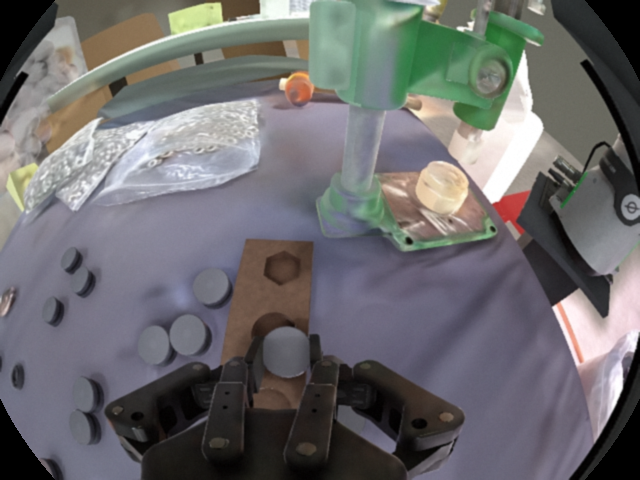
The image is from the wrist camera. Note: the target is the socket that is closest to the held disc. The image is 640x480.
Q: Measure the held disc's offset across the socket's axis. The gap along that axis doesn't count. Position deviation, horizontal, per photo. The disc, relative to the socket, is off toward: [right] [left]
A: Right

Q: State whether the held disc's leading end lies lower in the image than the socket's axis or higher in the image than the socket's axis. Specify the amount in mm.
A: 15.6 mm lower

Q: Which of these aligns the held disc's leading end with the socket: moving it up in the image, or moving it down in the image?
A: up

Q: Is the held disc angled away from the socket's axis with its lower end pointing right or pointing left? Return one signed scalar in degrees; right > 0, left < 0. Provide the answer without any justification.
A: 0
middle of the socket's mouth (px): [274, 333]
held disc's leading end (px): [288, 354]
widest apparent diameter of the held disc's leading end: 48 px
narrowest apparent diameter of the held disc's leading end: 46 px
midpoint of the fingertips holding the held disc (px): [287, 348]
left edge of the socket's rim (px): [251, 332]
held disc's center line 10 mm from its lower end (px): [287, 352]
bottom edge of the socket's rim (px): [272, 356]
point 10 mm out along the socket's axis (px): [272, 330]
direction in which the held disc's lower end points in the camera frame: [-0.02, 0.54, 0.84]

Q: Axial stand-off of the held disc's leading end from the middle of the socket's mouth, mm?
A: Hard to tell at this size: about 2 to 22 mm. A closer look would settle it.
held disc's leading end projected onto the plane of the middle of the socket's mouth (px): [289, 355]
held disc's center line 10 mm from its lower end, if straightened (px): [287, 351]
